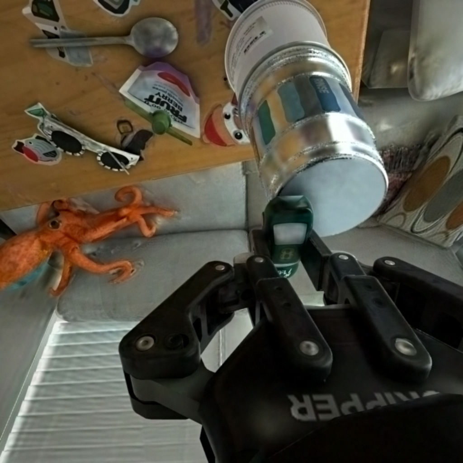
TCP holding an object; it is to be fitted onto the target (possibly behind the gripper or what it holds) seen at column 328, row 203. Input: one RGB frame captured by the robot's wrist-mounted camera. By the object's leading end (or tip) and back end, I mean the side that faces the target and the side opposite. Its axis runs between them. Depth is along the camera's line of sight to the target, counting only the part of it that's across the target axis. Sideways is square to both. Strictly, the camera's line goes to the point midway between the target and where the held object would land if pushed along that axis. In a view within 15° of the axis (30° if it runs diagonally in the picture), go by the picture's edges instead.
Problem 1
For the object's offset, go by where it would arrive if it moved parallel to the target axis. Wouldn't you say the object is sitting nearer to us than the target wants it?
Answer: No

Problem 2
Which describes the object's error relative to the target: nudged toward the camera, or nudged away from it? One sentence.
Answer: It's nudged away from the camera.

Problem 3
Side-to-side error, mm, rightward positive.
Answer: -32.8 mm

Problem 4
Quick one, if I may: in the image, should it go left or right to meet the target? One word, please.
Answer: right
